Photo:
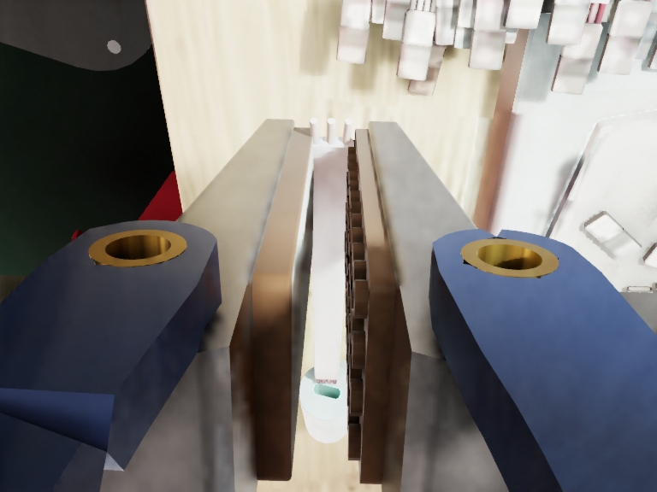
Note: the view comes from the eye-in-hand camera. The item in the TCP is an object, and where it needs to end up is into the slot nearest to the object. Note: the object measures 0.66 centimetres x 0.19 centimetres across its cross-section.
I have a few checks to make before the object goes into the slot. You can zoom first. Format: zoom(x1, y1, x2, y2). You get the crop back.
zoom(270, 330, 370, 430)
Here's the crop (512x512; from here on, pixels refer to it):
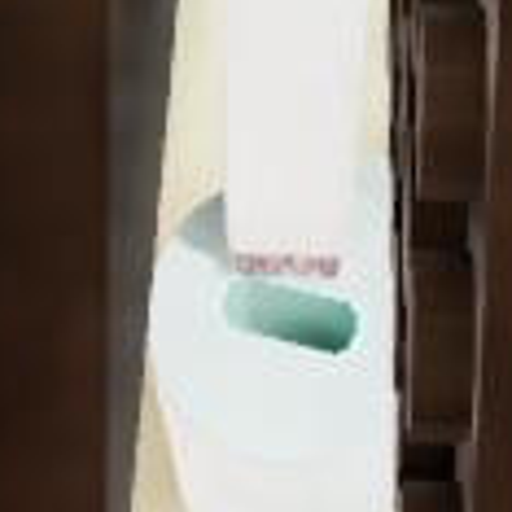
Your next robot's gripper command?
Swing the object's back end 7 degrees toward the bottom of the picture, pivoting on its leading end. Turn it 13 degrees clockwise, as seen from its back end. Move the object 2 mm toward the bottom of the picture. Then slide it straight in.
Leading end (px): x=287, y=267
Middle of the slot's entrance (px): x=289, y=315
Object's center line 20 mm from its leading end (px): x=290, y=137
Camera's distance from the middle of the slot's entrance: 19.5 cm
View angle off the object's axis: 18 degrees
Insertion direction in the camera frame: [0.00, 0.39, 0.92]
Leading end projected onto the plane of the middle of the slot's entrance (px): x=288, y=276
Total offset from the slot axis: 2 mm
